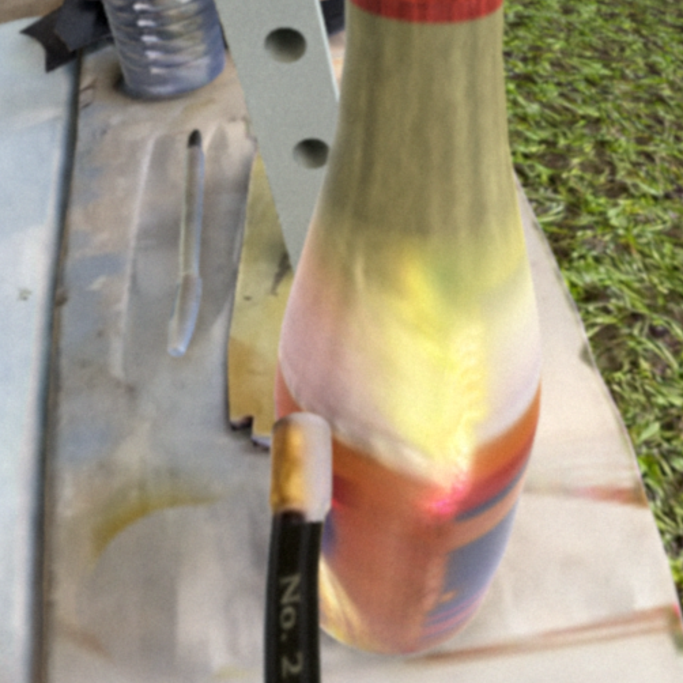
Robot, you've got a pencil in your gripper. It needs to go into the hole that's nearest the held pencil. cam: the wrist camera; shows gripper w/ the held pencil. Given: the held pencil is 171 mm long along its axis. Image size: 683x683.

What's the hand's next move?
It's lined up and straight, so push it straight in.

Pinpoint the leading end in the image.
(300, 428)

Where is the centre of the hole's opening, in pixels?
(285, 45)

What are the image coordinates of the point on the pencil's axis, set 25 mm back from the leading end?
(303, 537)

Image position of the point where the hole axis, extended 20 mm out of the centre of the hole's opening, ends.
(286, 73)

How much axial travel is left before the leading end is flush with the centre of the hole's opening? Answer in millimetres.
160 mm

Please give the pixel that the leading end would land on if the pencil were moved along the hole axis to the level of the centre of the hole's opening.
(284, 46)

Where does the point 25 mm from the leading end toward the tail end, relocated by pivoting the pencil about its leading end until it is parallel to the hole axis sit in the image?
(303, 538)
